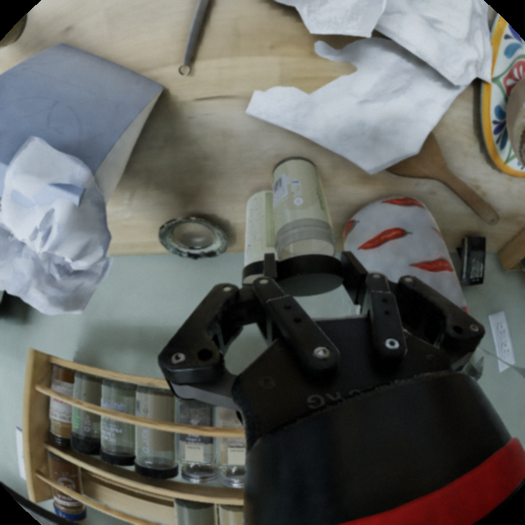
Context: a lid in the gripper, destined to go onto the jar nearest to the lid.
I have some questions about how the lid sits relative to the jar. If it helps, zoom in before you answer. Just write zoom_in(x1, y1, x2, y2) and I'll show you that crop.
zoom_in(230, 200, 350, 320)
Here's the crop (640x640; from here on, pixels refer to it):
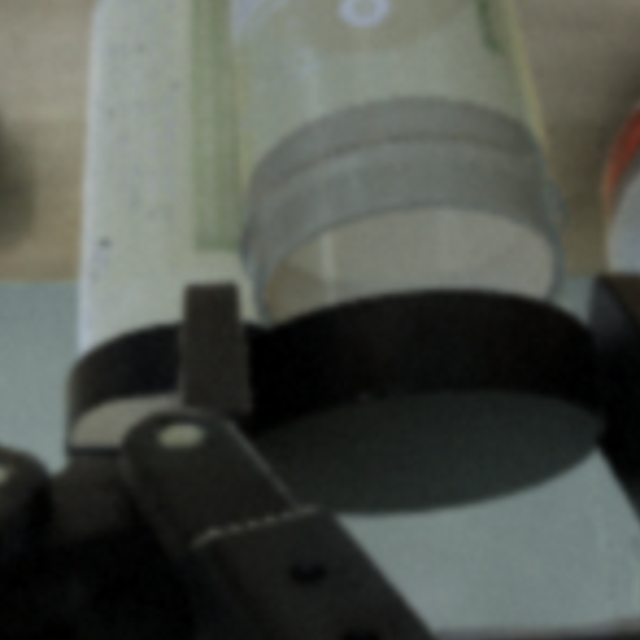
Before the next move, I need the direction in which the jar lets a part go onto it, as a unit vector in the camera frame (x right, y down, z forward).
[-0.01, -0.87, 0.50]
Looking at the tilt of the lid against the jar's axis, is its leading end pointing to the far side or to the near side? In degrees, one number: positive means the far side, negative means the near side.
-5
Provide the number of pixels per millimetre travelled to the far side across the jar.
3.5
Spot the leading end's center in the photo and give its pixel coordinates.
(407, 373)
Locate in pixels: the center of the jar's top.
(411, 294)
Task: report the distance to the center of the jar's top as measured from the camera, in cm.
18.4 cm
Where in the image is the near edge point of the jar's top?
(400, 201)
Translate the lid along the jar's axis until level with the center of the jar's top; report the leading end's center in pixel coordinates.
(396, 282)
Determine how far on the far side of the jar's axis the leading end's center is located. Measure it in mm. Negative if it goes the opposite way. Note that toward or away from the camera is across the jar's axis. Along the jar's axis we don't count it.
-4
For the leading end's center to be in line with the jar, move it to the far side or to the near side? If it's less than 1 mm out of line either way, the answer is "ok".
Far side
